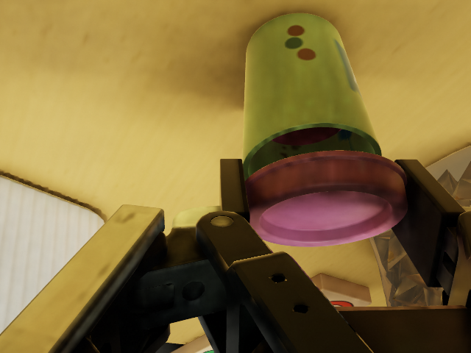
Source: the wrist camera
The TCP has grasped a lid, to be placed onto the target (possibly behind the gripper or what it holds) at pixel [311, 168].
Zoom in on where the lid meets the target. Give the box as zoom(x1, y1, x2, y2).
zoom(210, 30, 460, 280)
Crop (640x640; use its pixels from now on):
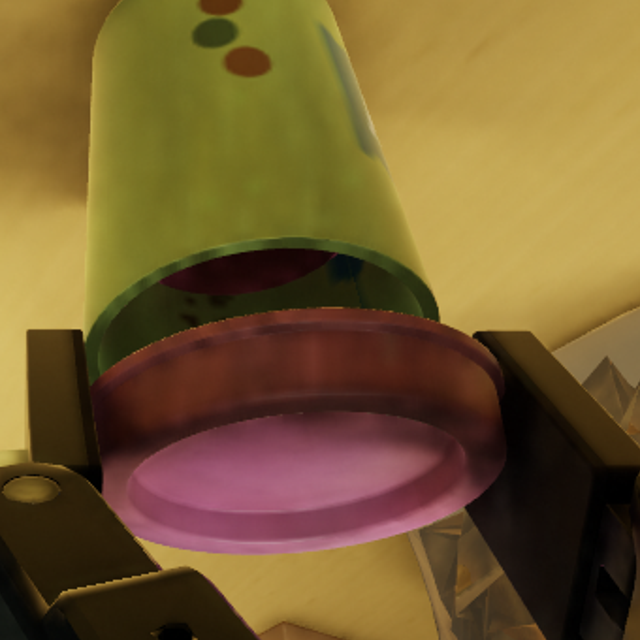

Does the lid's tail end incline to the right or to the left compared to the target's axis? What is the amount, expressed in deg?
Left, 2 deg

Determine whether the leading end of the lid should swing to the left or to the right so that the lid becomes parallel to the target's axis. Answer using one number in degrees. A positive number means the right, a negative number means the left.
-2

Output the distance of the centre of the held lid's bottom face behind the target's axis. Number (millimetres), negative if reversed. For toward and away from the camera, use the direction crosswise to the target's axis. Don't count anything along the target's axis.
-6.5

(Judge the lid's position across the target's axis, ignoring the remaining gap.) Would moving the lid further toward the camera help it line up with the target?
No

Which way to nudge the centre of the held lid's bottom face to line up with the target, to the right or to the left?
Left

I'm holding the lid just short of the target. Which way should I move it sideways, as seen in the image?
Left.

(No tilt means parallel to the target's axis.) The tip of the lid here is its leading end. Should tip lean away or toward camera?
away
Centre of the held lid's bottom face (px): (285, 411)
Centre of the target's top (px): (260, 354)
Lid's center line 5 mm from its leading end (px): (290, 450)
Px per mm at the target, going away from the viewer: 4.5
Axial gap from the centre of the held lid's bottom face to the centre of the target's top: 13.1 mm
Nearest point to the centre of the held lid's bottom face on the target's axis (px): (273, 442)
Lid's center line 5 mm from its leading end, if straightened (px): (291, 447)
